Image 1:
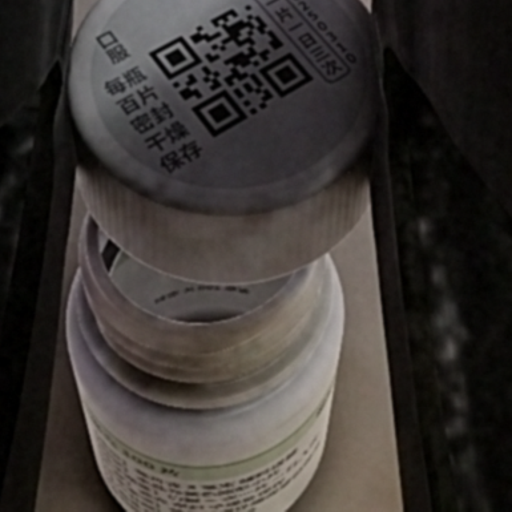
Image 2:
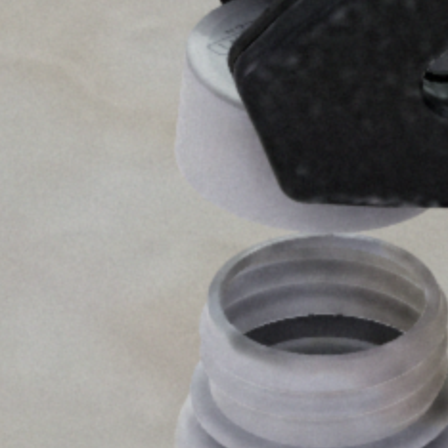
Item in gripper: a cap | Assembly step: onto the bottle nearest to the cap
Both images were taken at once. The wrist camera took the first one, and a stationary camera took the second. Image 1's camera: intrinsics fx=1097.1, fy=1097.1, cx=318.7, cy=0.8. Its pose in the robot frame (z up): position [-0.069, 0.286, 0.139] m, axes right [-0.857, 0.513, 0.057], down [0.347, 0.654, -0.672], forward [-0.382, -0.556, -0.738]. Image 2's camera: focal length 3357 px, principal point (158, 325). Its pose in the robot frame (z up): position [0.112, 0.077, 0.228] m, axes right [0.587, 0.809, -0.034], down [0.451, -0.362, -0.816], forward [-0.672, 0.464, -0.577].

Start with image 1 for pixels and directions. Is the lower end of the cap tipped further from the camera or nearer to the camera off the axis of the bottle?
Further
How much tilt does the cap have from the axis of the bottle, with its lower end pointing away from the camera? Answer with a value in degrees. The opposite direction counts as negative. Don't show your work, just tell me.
4.2
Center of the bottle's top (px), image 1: (203, 226)
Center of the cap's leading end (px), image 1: (230, 141)
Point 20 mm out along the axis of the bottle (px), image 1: (198, 97)
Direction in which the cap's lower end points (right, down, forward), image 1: [-0.07, 0.62, 0.78]
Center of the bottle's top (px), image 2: (324, 293)
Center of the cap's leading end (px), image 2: (316, 158)
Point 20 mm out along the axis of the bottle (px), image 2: (323, 112)
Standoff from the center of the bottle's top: 14 mm
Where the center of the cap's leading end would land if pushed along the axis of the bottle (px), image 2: (317, 278)
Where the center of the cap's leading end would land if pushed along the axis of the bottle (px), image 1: (230, 224)
